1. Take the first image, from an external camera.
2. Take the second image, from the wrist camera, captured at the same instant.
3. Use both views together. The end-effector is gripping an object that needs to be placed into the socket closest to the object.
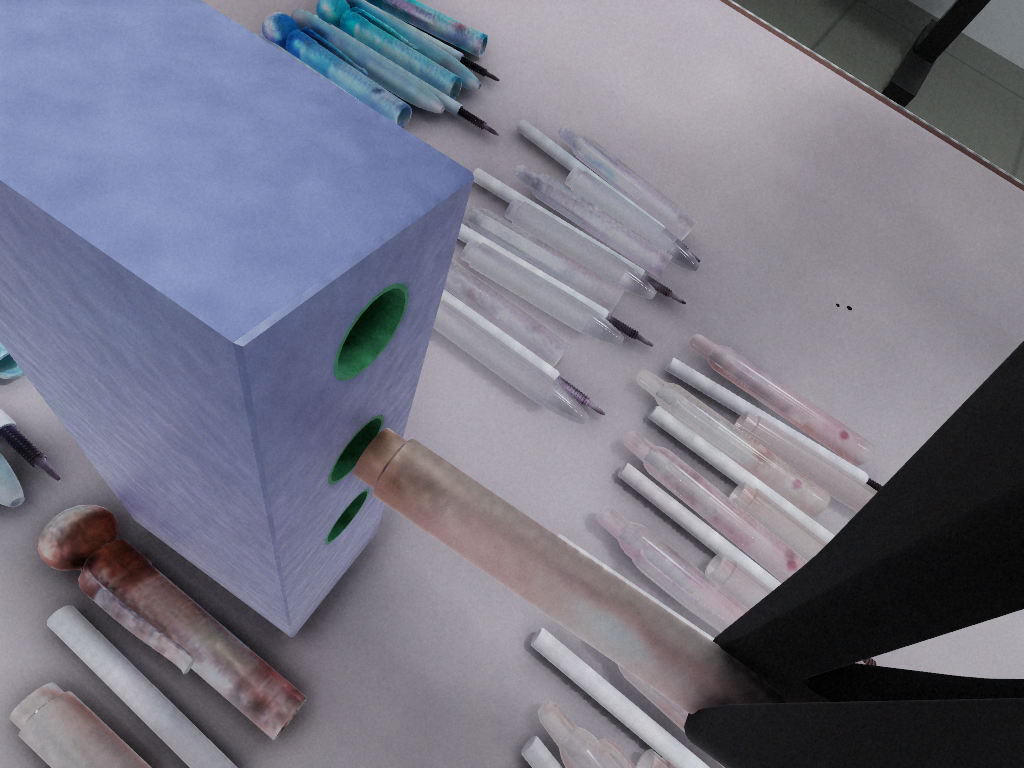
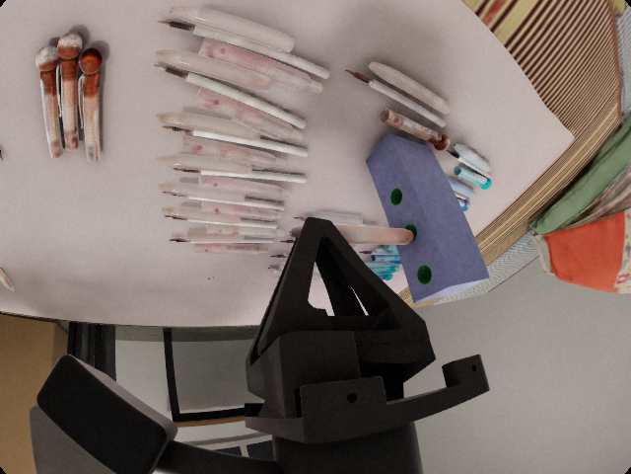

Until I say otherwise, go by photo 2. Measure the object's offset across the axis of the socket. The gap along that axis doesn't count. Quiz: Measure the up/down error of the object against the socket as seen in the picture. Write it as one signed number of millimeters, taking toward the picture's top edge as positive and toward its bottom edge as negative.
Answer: -2.4 mm
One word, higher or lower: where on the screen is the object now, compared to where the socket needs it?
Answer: lower
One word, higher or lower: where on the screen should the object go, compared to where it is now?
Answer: higher
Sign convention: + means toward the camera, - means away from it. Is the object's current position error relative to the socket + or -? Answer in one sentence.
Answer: The error is +.
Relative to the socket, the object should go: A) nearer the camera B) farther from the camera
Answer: B
